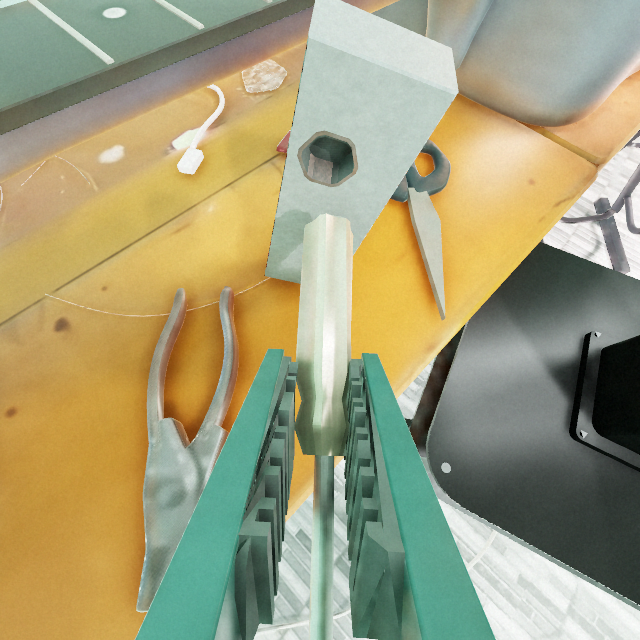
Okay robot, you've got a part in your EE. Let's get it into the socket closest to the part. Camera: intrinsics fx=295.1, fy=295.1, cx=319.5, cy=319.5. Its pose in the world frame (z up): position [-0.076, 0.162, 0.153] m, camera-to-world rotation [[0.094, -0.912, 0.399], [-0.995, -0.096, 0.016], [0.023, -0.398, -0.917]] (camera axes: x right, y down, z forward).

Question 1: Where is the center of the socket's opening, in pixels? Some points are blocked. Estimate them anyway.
(328, 161)

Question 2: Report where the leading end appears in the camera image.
(329, 224)

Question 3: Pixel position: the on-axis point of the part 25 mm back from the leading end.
(327, 292)

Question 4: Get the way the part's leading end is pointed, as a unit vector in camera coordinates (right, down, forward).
[0.03, -0.91, 0.41]

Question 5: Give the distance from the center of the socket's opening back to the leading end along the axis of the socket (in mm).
19.1

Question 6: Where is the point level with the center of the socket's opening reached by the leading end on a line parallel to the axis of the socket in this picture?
(333, 182)

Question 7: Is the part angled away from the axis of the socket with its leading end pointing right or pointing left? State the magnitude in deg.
3.5° left

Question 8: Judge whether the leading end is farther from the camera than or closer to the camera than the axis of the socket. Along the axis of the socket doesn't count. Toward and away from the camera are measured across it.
Farther

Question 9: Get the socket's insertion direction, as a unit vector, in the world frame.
[1.00, 0.00, 0.00]

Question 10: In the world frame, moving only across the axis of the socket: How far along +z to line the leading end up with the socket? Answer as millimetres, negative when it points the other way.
+7.8

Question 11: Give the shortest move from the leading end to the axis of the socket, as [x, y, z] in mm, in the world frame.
[0.0, 2.3, 7.8]

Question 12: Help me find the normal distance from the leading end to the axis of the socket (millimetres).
8.2
